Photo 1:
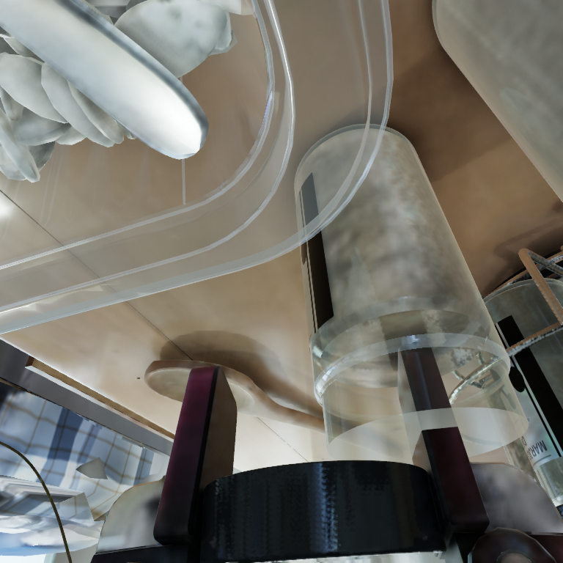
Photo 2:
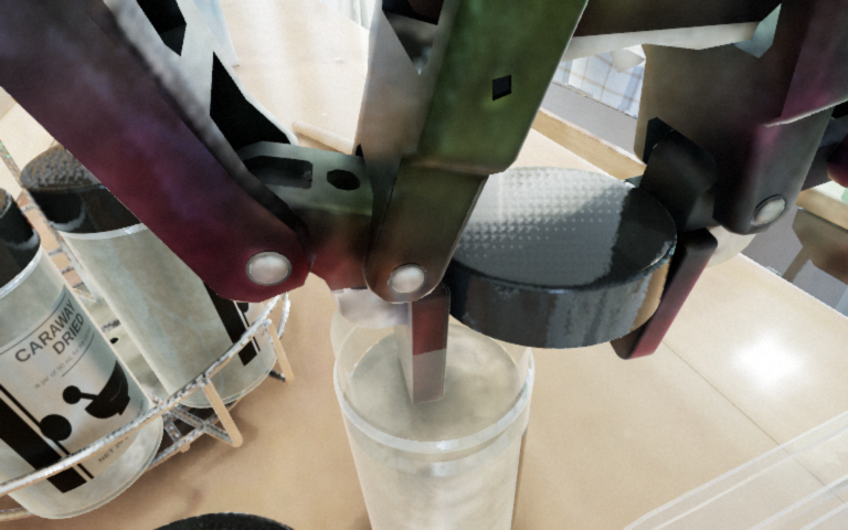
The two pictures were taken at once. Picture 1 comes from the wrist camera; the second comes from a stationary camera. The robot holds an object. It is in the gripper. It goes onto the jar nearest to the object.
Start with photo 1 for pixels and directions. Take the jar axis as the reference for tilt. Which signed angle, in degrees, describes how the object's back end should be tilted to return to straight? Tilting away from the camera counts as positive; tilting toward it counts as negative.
-2.1°
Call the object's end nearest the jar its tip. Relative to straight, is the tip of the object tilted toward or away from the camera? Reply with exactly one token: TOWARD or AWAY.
TOWARD
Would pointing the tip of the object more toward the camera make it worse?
Yes
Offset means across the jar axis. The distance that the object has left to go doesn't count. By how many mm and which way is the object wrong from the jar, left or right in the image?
23.0 mm left
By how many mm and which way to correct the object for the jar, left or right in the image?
23.0 mm right
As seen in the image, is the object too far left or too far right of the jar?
Too far left
